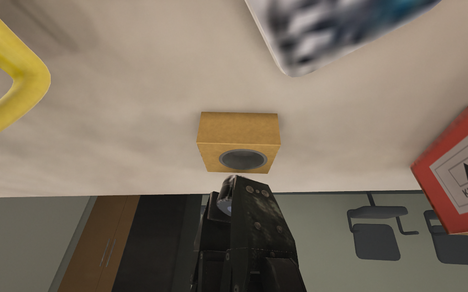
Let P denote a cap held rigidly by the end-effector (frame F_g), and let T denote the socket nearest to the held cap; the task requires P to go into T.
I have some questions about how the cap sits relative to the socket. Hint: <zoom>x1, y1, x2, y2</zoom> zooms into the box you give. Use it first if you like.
<zoom>200, 120, 300, 220</zoom>
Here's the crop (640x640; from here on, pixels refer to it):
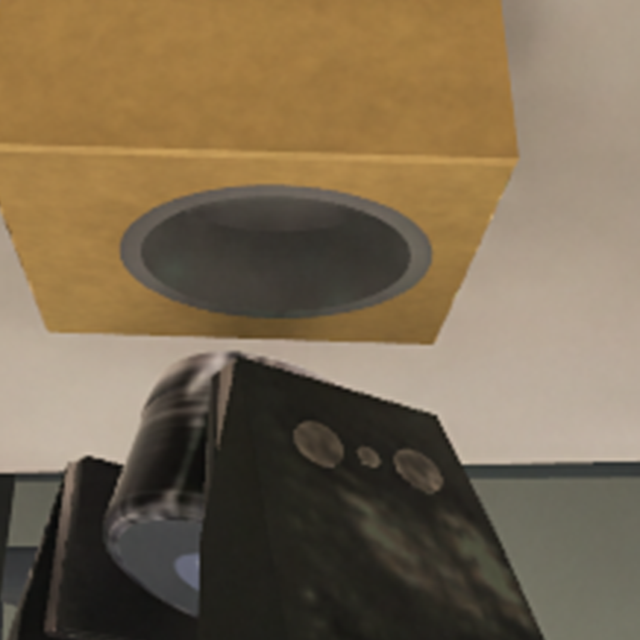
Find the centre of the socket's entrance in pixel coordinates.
(275, 259)
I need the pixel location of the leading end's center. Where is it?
(273, 429)
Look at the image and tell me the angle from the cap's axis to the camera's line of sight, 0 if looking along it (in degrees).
60 degrees
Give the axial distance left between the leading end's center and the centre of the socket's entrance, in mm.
17.8 mm
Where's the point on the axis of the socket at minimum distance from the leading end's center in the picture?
(273, 400)
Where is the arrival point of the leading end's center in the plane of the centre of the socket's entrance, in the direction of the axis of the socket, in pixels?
(275, 297)
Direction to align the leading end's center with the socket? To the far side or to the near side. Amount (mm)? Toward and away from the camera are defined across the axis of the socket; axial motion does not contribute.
Near side, 11.8 mm
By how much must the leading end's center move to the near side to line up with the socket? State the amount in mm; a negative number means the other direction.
11.8
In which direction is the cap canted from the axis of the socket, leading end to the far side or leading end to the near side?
Far side
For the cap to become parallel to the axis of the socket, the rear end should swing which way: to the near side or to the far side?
Far side
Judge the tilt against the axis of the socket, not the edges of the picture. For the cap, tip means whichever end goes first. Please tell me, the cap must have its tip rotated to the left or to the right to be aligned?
To the left.
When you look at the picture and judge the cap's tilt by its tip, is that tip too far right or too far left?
The tip is too far right.
